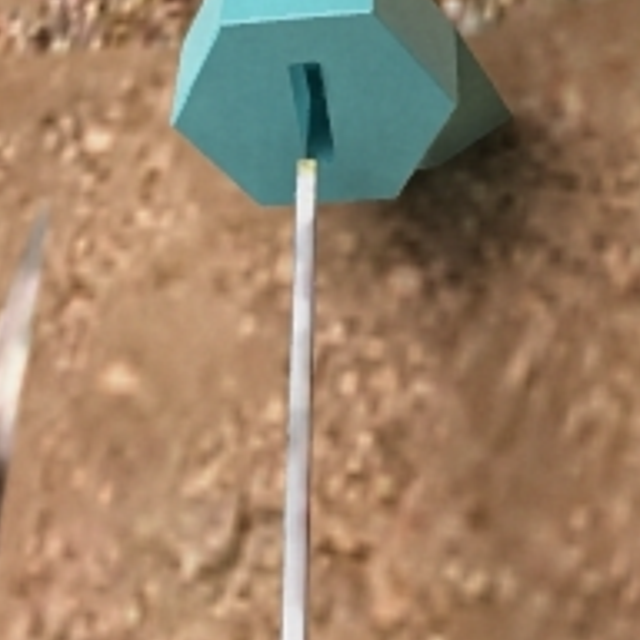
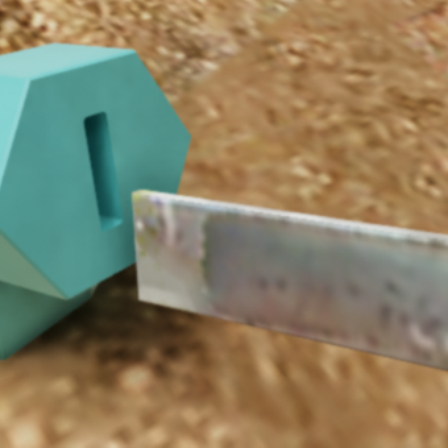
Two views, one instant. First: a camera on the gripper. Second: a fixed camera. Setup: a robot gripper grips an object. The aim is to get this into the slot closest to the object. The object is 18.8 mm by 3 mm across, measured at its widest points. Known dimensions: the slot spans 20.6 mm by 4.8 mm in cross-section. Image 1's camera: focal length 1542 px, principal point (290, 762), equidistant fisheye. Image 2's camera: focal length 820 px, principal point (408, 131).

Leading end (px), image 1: (307, 205)
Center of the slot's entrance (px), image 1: (312, 114)
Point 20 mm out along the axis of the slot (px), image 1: (308, 201)
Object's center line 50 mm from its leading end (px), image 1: (300, 452)
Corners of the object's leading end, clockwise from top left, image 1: (297, 158), (317, 158), (317, 249), (298, 248)
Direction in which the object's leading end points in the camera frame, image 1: [0.03, -0.88, 0.47]
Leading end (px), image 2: (140, 245)
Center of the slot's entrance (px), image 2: (103, 172)
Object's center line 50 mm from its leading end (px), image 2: (404, 295)
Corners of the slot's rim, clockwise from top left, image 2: (83, 118), (105, 110), (123, 222), (101, 233)
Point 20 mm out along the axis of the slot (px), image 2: (192, 188)
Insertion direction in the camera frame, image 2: [-0.88, -0.11, 0.46]
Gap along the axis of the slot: 8.5 mm
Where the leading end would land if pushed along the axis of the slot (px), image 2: (104, 236)
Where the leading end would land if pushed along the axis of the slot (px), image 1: (309, 169)
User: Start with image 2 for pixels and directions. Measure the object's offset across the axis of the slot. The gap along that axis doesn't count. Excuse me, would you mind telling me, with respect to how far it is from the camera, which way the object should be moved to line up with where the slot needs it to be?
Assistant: Nearer the camera
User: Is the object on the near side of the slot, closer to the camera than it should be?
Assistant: No
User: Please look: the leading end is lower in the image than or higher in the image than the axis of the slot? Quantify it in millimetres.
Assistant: Lower, 10.7 mm
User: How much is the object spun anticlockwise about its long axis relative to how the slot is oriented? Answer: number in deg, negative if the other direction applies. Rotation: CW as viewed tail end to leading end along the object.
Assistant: -7
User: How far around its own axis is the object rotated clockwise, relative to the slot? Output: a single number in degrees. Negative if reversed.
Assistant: 7
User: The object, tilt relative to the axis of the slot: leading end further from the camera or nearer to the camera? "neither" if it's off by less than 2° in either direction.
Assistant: neither
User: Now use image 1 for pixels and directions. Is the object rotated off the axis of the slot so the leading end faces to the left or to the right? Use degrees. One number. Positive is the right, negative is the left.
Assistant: -1
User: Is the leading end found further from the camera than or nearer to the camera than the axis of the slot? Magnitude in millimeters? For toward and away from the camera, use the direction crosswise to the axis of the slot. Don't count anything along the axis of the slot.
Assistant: Further, 11.4 mm
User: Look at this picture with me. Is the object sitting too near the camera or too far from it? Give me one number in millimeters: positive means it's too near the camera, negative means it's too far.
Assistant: -11.4 mm
